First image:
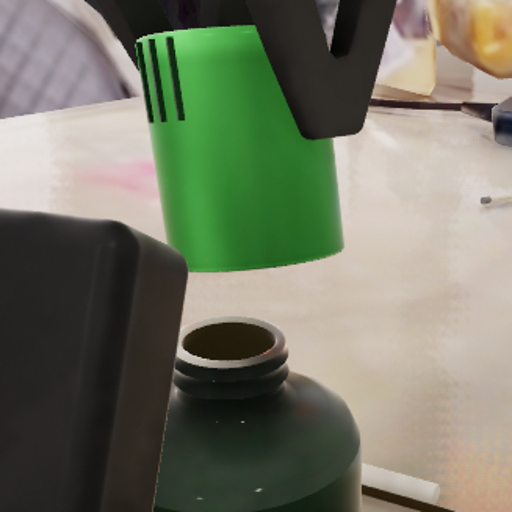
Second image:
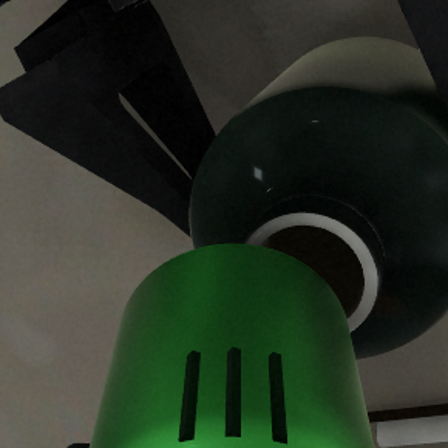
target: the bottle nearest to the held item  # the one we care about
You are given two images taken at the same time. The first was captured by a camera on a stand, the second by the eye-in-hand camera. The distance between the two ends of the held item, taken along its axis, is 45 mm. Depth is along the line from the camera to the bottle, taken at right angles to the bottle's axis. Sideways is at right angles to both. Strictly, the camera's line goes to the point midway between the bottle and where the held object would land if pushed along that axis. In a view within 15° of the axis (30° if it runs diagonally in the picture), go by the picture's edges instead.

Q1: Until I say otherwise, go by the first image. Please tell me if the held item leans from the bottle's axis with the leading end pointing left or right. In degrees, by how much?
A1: 5° right
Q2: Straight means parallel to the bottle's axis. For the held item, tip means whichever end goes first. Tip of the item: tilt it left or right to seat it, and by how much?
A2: Left by 5°
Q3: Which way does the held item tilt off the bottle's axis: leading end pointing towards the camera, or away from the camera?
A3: towards
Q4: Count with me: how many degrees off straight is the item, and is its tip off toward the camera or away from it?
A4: 14 degrees, toward the camera.
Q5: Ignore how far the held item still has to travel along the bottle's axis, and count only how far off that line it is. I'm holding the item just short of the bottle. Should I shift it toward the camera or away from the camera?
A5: I should shift it away from the camera.
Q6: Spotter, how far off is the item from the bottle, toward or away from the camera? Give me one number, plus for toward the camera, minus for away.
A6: +4.2 mm
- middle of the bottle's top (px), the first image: (229, 337)
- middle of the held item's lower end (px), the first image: (259, 256)
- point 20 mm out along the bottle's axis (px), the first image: (225, 255)
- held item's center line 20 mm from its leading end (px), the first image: (246, 161)
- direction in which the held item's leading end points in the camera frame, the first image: [0.07, 0.96, 0.26]
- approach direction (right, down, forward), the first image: [-0.07, 0.89, 0.46]
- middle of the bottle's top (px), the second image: (305, 281)
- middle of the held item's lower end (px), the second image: (233, 345)
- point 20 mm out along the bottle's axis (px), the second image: (284, 332)
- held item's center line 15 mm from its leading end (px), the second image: (233, 404)
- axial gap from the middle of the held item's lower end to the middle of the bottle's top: 21.1 mm
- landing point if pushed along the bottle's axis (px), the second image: (262, 290)
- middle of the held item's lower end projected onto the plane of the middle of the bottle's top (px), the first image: (261, 345)
